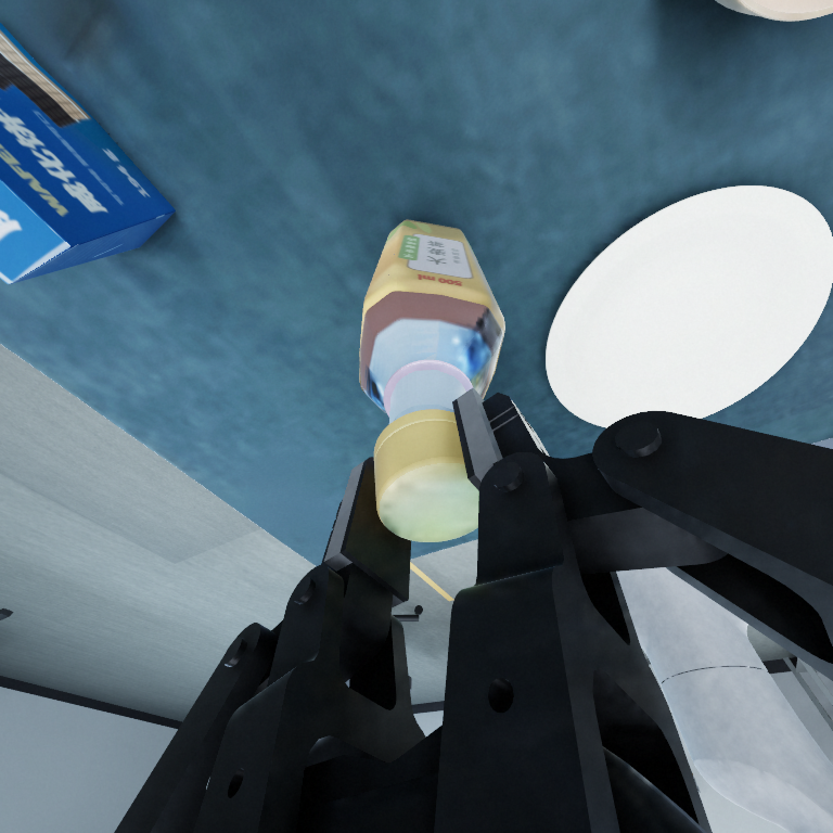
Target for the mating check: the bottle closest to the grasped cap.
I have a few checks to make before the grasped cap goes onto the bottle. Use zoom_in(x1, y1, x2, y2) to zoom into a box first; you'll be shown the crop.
zoom_in(320, 340, 520, 540)
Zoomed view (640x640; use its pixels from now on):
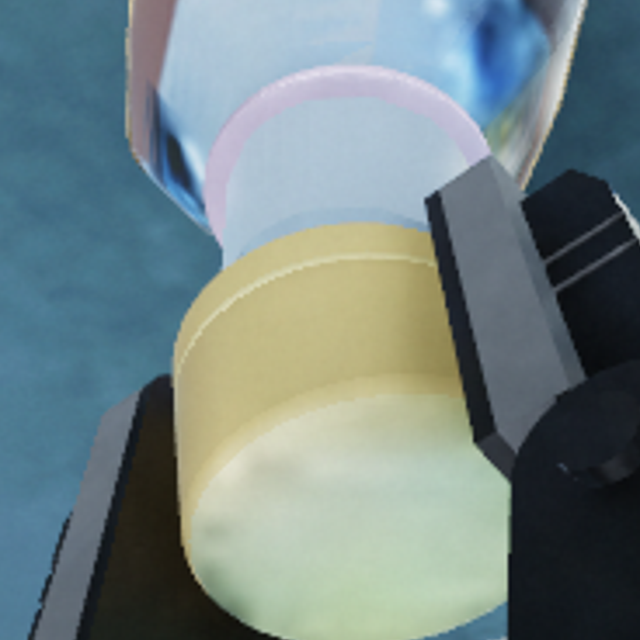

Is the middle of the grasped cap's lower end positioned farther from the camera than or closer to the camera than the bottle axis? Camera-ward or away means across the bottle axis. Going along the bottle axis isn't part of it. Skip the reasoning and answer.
closer

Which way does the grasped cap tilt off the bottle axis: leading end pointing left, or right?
left

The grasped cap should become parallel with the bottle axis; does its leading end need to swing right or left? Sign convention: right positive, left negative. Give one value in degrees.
+8

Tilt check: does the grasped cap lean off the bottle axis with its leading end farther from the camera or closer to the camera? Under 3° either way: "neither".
neither

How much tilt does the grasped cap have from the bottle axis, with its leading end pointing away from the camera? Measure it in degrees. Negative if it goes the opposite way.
+2
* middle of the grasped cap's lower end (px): [345, 359]
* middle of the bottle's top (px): [351, 310]
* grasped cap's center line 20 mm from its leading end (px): [377, 527]
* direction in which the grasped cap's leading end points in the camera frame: [-0.10, -0.59, 0.80]
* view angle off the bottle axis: 42°
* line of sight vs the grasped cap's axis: 43°
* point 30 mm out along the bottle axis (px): [350, 556]
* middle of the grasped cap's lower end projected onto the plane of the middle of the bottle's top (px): [345, 291]
